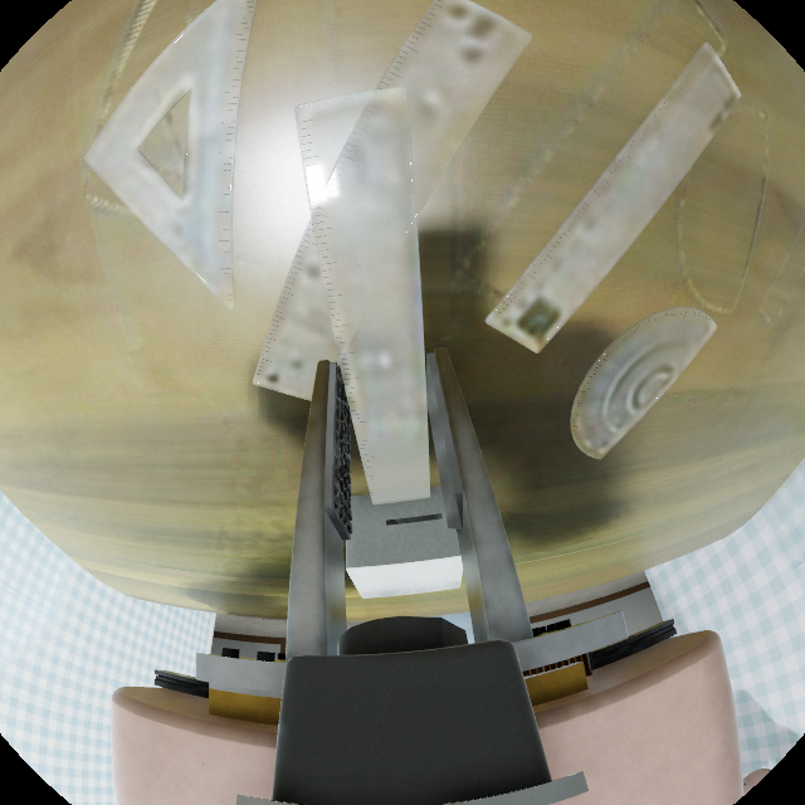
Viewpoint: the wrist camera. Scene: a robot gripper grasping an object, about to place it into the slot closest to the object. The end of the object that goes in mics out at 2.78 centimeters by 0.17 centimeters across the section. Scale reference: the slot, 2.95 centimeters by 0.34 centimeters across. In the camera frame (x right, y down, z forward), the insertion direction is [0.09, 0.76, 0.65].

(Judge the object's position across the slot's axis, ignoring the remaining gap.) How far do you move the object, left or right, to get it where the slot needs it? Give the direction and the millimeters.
5.1 mm right

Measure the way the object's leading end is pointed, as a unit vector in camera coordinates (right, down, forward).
[0.08, 0.76, 0.65]

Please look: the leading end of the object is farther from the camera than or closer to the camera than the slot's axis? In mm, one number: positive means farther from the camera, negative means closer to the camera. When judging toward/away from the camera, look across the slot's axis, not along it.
0.0

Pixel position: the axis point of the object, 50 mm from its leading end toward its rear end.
(391, 426)

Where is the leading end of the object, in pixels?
(401, 501)

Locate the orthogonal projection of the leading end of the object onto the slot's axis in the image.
(411, 499)

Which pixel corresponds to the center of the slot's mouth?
(414, 519)

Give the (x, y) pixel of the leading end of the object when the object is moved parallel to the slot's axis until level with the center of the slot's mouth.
(404, 520)

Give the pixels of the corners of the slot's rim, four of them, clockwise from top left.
(386, 520), (441, 513), (442, 518), (386, 525)

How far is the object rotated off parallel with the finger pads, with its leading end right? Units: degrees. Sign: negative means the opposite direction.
0.8
